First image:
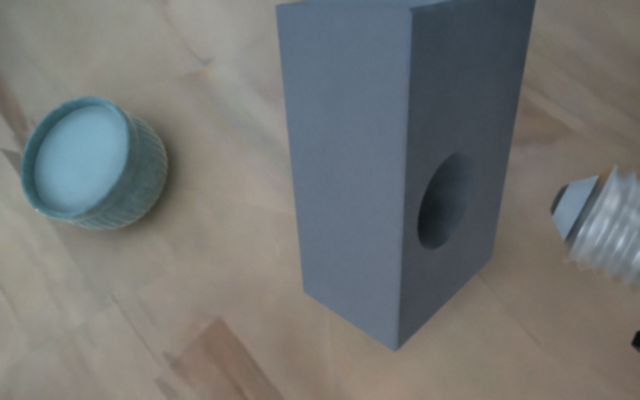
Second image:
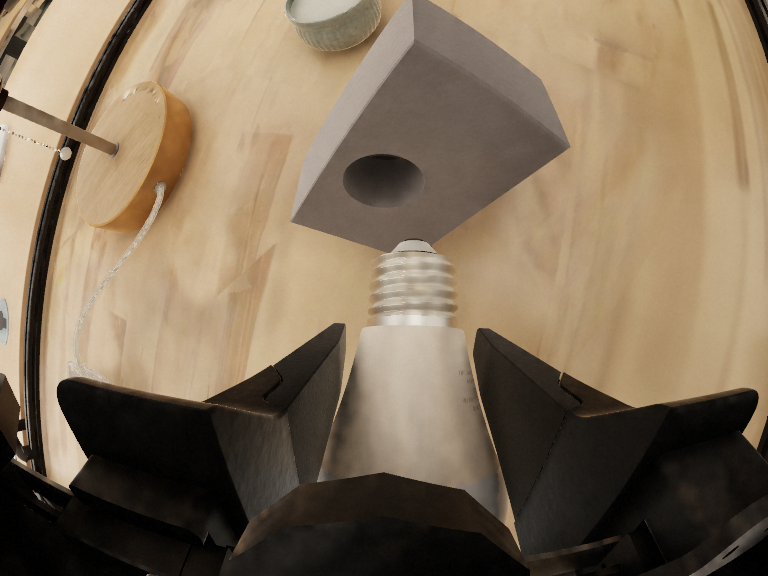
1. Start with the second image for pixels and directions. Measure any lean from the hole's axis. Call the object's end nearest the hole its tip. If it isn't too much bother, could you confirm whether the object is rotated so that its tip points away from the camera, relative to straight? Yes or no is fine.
No
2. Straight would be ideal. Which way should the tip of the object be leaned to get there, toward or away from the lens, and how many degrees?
Away from the lens, 12°
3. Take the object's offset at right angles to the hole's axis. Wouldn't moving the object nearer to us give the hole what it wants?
No
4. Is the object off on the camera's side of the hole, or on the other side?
the camera's side
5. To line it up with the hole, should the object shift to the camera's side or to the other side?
the other side
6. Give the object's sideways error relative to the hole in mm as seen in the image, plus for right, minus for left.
+10 mm
